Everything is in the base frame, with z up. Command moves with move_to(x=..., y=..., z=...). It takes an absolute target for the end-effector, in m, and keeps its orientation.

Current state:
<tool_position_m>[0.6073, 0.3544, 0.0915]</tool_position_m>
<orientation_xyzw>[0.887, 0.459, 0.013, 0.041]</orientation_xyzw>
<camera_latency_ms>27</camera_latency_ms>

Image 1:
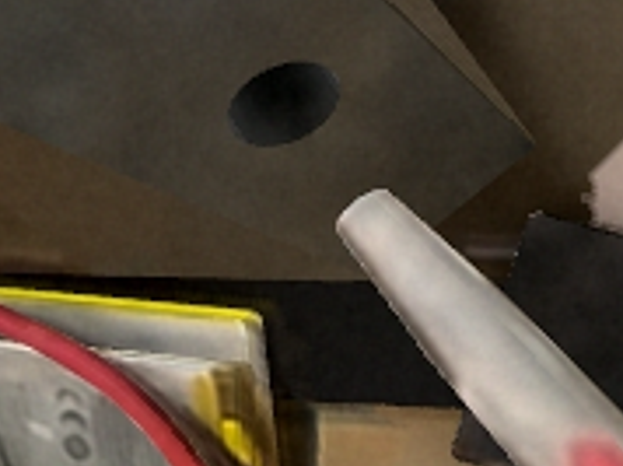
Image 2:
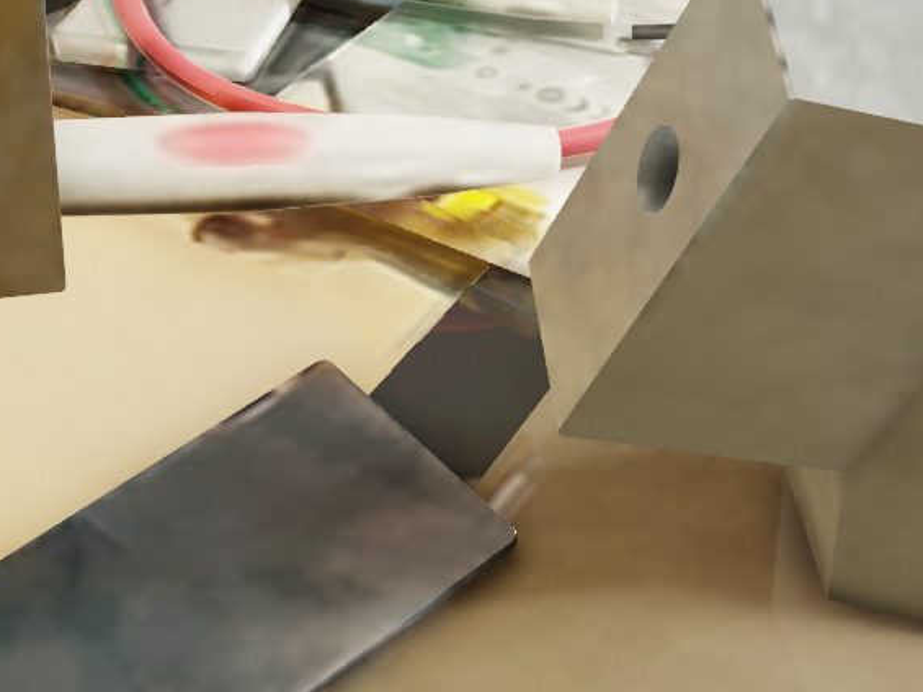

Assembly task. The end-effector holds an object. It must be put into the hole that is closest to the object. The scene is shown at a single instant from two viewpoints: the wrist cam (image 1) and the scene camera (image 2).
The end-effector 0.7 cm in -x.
move_to(x=0.6003, y=0.3544, z=0.0915)
